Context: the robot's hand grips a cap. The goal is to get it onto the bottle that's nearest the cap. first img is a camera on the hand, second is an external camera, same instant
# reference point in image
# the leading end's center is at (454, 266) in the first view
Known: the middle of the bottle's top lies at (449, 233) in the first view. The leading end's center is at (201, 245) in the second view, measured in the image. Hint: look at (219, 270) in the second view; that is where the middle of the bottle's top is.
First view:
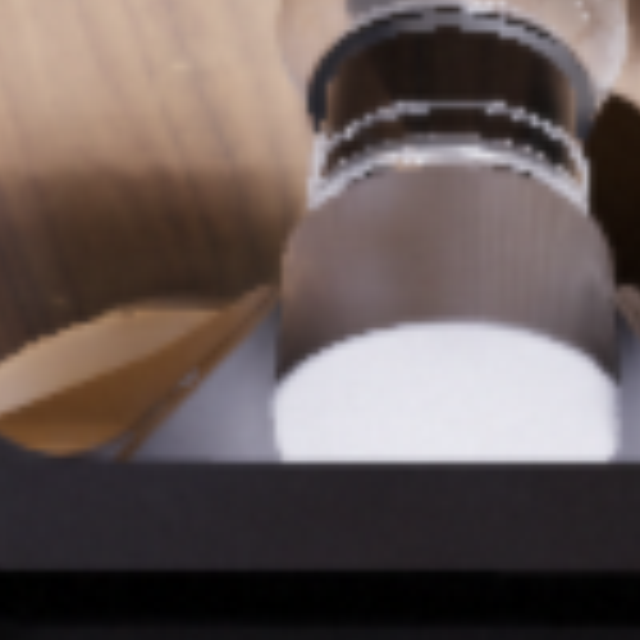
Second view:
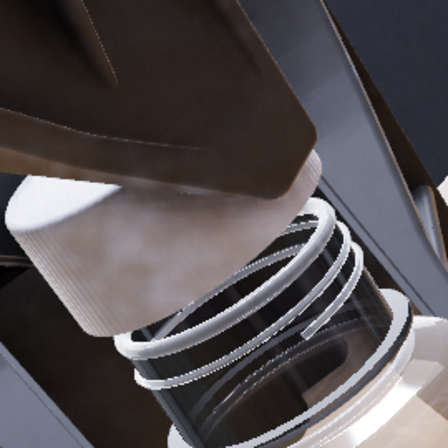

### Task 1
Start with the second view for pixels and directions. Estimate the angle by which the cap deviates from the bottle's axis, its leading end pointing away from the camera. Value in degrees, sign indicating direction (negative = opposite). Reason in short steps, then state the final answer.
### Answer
Leading end at (201, 245)
10 mm back along its center line: (156, 184)
If it were straight, that would be at (160, 181)
The difference has a component of 0.5 px nearer to the camera
At about 1.97 px/mm, that's 0.5 / 1.97 = 0.3 mm
Its back end leans asin(0.3 / 10) = 2° that way, so its leading end points further from the camera
=> 2
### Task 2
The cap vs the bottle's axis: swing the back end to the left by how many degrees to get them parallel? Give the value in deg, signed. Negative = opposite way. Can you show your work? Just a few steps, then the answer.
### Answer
Leading end at (201, 245)
10 mm back along its center line: (156, 184)
If it were straight, that would be at (160, 181)
The difference has a component of 4.1 px to the left
At about 7.92 px/mm, that's 4.1 / 7.92 = 0.5 mm
Its back end leans asin(0.5 / 10) = 3° that way, so its leading end points to the right
=> -3
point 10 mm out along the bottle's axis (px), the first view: (447, 319)
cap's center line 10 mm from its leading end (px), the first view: (455, 353)
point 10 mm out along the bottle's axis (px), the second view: (177, 206)
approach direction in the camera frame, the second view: [0.52, 0.80, 0.30]
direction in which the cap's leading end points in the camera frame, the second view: [0.56, 0.76, 0.32]
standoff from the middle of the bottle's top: 3.8 mm
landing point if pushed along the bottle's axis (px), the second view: (217, 269)
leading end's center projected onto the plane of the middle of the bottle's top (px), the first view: (454, 235)
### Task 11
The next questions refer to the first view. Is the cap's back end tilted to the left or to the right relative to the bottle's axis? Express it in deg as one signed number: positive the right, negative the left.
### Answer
1
